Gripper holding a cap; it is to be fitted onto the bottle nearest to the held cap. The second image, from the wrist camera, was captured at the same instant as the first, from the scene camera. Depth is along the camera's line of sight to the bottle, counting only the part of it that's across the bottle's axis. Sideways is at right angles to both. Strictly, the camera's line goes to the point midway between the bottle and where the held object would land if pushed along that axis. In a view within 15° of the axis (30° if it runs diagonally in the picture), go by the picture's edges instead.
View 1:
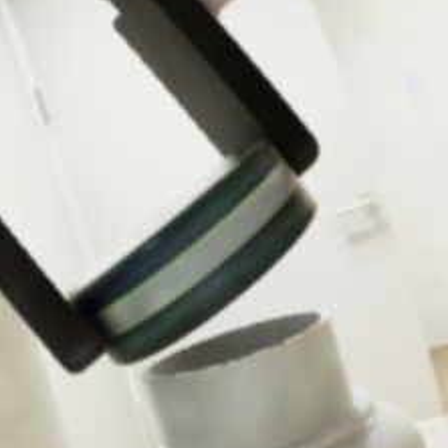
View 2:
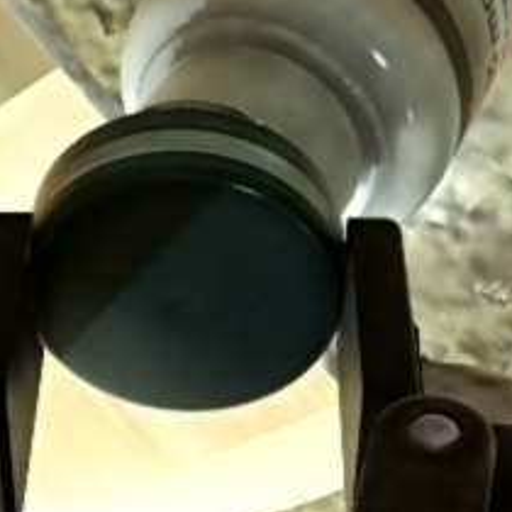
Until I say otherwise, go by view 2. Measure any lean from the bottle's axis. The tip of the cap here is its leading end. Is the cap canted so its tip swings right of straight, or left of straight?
Left
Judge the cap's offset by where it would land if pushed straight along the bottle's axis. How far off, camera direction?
1.7 mm too close to the camera.
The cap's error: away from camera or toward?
Toward the camera.
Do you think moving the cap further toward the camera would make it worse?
Yes
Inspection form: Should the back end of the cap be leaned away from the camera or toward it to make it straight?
The back end should be leaned 9.9° away from the camera.
